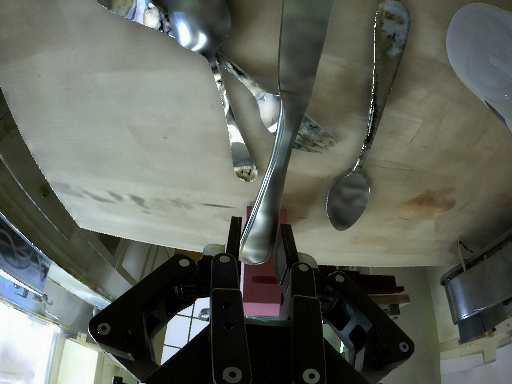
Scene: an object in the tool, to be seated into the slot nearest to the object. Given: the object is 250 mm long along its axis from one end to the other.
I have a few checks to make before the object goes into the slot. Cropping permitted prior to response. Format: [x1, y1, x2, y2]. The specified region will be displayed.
[180, 160, 330, 310]
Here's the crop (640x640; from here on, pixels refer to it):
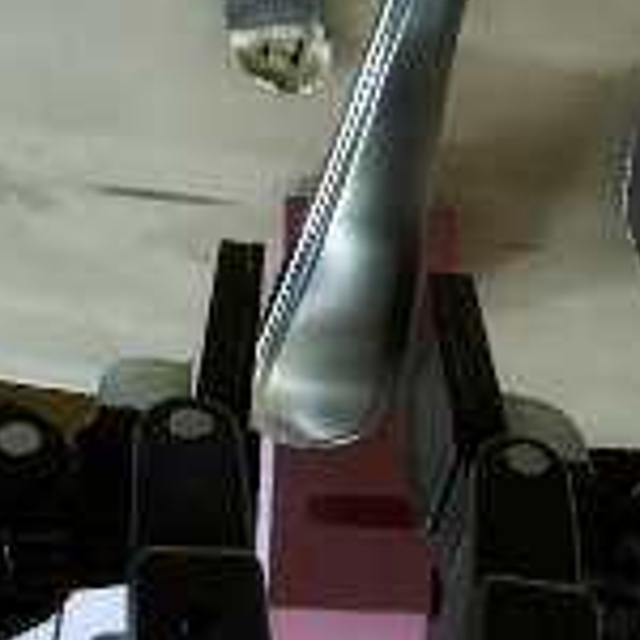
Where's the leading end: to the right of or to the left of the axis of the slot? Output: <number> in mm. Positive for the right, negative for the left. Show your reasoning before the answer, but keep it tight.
Leading end at [304, 440], slot at [371, 511]
Gap along the axis ≈ 22.2 mm
Pushed straight in, it lands at [293, 483]
Its miss has a component of 83.3 px to the left
Scale that way ≈ 5.21 px/mm
Offset = 83.3 / 5.21 = 16.0 mm
=> -16.0
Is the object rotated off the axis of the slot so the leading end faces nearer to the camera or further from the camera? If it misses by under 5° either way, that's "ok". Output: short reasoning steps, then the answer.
If it were straight, the object would be seen about 23° from end-on
It's seen about 34° from end-on
Its rear end leans 34 - 23 = 11° further from the camera, so its leading end points nearer to the camera
=> nearer
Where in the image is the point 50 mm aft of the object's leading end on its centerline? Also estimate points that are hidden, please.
[357, 243]
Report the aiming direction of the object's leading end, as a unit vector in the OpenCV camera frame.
[-0.16, 0.76, 0.63]
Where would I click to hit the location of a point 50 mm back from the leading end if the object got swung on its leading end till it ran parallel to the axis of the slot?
[340, 294]
